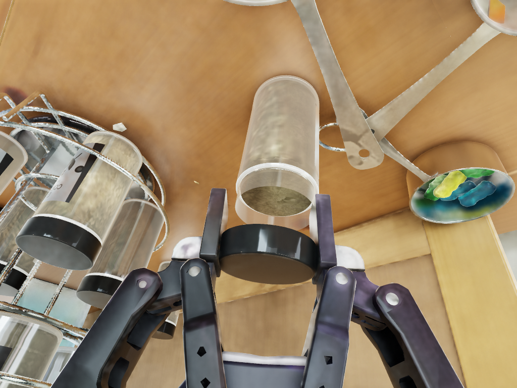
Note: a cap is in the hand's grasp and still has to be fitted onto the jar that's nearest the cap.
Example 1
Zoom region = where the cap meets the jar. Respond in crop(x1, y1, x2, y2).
crop(200, 130, 370, 300)
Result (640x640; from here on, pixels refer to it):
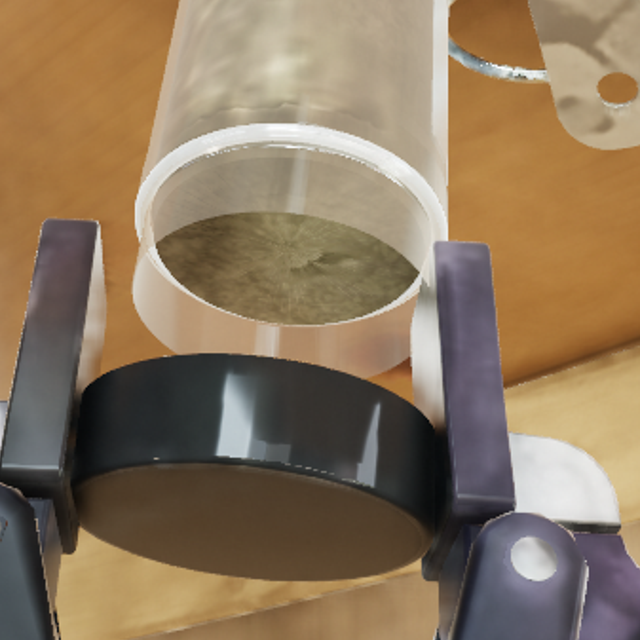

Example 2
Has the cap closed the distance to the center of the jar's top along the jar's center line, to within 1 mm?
no

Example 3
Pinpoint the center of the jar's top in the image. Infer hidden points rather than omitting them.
(287, 248)

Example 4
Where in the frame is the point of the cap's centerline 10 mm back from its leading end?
(247, 509)

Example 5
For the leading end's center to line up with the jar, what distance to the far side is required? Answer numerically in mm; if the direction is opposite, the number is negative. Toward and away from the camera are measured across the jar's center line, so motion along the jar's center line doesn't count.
-2

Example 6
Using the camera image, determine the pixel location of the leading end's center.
(255, 431)

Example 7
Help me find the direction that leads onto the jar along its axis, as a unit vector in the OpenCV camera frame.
[0.12, -0.78, 0.61]

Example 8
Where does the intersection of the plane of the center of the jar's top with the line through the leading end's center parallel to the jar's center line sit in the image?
(275, 256)

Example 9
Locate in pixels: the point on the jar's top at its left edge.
(152, 233)

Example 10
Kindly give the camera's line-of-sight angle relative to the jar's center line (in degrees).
52.4°

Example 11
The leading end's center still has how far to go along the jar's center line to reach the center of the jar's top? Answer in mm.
27 mm

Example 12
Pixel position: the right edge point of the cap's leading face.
(435, 451)

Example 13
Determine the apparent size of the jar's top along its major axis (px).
273 px

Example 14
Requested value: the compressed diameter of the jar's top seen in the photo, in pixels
166 px

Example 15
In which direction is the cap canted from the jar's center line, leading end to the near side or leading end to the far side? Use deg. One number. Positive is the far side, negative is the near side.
-7.0

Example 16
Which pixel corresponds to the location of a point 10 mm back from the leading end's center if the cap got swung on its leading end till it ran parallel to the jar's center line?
(247, 505)
